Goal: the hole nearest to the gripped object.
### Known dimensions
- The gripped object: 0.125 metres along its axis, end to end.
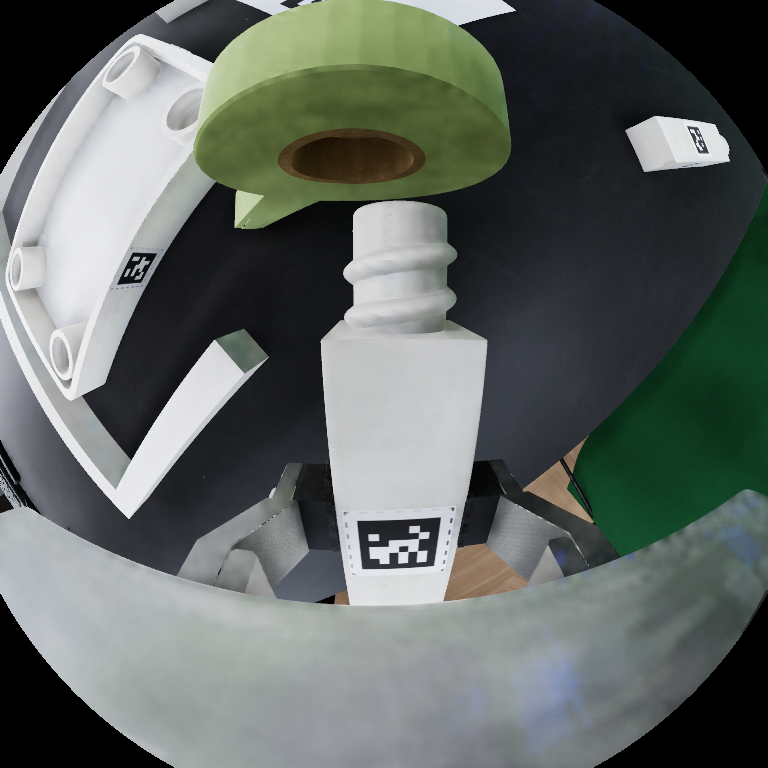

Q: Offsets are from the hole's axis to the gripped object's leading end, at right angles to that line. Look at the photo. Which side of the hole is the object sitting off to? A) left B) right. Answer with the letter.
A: B
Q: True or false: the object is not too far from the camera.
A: True
